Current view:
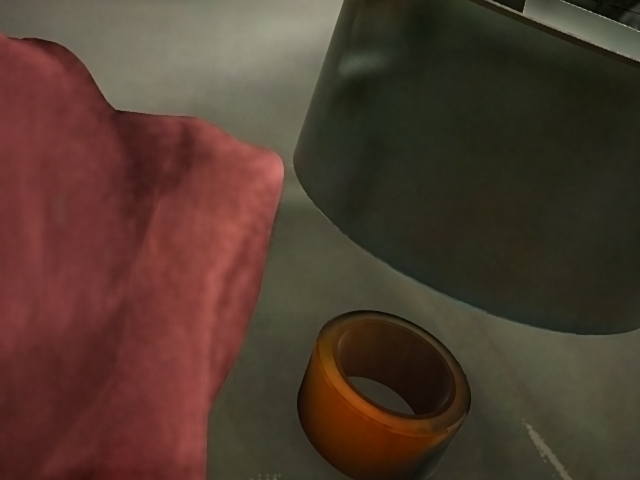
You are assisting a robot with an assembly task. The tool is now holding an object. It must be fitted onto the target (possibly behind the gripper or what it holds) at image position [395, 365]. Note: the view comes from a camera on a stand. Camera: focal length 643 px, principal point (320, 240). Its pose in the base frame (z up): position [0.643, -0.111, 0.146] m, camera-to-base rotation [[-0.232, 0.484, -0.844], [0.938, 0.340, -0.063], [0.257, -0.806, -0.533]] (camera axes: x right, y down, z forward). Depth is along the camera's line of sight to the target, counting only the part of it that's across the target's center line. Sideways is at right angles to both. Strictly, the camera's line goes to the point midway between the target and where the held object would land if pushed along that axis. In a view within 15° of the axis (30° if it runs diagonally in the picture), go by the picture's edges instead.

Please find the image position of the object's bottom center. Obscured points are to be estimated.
(473, 213)

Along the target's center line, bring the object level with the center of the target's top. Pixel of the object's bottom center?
(397, 377)

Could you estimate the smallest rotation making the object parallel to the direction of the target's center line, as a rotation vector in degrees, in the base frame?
[2, 4, 0]

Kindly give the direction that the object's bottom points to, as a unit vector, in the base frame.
[0.07, -0.04, -1.00]

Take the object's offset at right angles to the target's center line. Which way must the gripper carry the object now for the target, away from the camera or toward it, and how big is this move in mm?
Away from the camera, 4 mm.

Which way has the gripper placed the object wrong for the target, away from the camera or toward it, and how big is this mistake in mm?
Toward the camera, 4 mm.

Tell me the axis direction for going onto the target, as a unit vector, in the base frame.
[0.00, 0.00, -1.00]

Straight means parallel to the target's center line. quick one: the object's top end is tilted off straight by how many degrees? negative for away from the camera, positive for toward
-4°

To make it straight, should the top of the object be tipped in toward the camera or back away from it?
It should be tipped 4 degrees in toward the camera.

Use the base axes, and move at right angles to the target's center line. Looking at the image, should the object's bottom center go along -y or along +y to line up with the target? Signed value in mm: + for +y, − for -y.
-1

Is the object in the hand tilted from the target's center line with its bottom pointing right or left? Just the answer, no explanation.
Left
